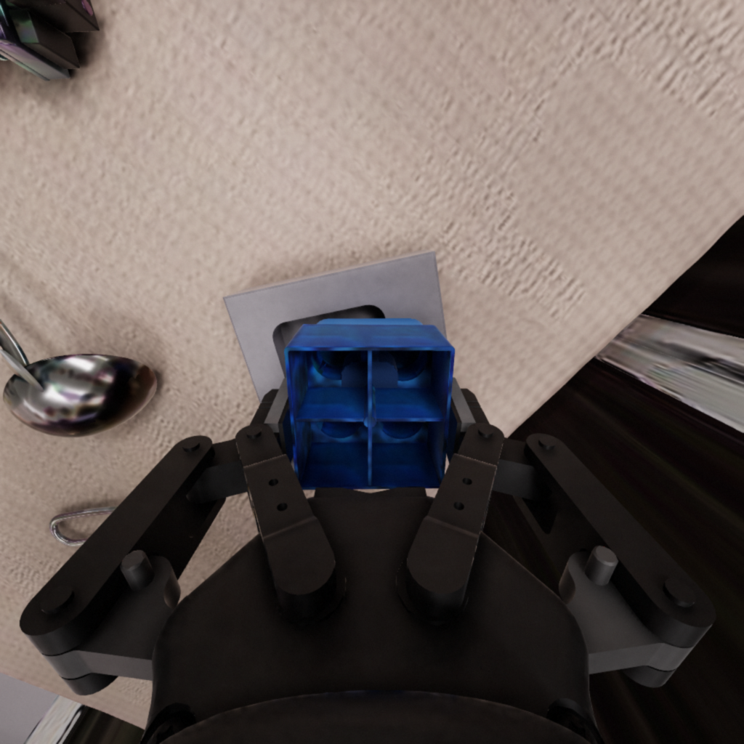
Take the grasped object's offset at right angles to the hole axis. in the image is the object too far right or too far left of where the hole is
too far right

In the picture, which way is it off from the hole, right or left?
right

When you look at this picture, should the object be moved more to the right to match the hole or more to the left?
left

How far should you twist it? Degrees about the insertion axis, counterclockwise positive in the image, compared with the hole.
+11.8

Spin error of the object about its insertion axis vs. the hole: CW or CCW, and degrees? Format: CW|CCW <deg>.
CW 11.8

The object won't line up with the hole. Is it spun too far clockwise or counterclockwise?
It's spun 11.8° too far clockwise.
